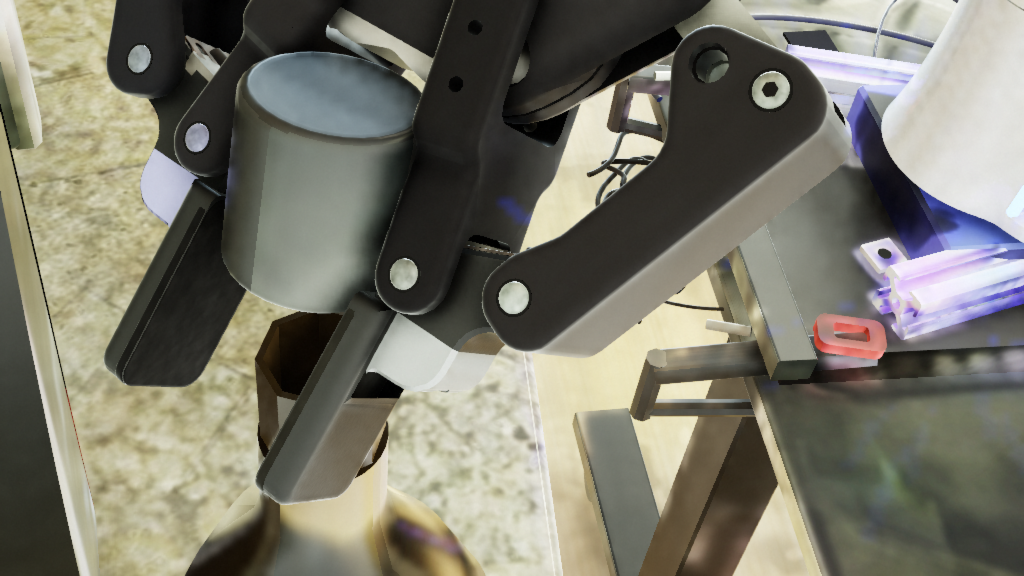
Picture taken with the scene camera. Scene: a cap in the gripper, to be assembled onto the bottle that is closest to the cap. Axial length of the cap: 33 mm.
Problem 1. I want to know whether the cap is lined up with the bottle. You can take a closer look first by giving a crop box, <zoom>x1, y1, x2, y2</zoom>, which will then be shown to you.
<zoom>0, 0, 530, 530</zoom>
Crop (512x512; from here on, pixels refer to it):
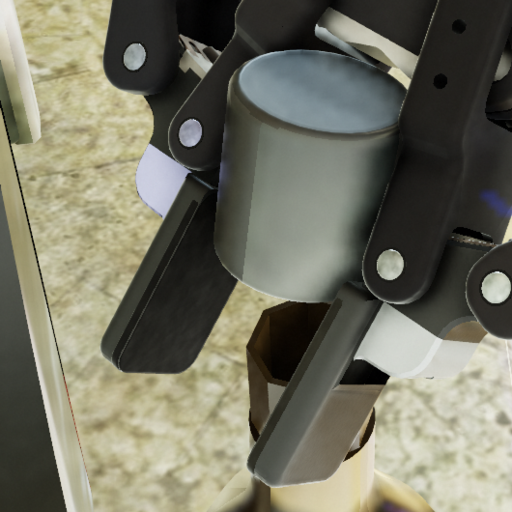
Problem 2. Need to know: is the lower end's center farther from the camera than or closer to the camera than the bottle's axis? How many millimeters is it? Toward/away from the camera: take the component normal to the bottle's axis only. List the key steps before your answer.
Lower end at [301, 253], bottle at [311, 342]
Gap along the axis ≈ 29.9 mm
Pushed straight on, it lands at [302, 355]
Its miss has a component of 12.8 px closer to the camera
Scale that way ≈ 3.98 px/mm
Offset = 12.8 / 3.98 = 3.2 mm
=> 3.2 mm closer
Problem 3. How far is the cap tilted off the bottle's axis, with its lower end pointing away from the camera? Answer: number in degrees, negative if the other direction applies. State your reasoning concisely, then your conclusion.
If it were straight, the cap would be seen about 43° from end-on
It's seen about 55° from end-on
Its top leans 55 - 43 = 12° farther from the camera, so its lower end points closer to the camera
=> -12
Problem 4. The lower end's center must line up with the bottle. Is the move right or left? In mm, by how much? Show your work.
Lower end at [301, 253], bottle at [311, 342]
Gap along the axis ≈ 29.9 mm
Pushed straight on, it lands at [302, 355]
Its miss has a component of 9.1 px left
Scale that way ≈ 5.11 px/mm
Offset = 9.1 / 5.11 = 1.8 mm
=> 1.8 mm right
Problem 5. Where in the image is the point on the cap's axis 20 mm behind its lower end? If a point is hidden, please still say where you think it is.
[315, 157]
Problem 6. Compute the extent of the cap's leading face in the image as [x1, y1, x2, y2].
[213, 205, 386, 307]
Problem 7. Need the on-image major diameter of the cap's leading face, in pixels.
175
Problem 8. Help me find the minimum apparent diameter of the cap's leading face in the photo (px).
100
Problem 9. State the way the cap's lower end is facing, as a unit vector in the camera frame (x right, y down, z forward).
[-0.21, 0.79, 0.57]
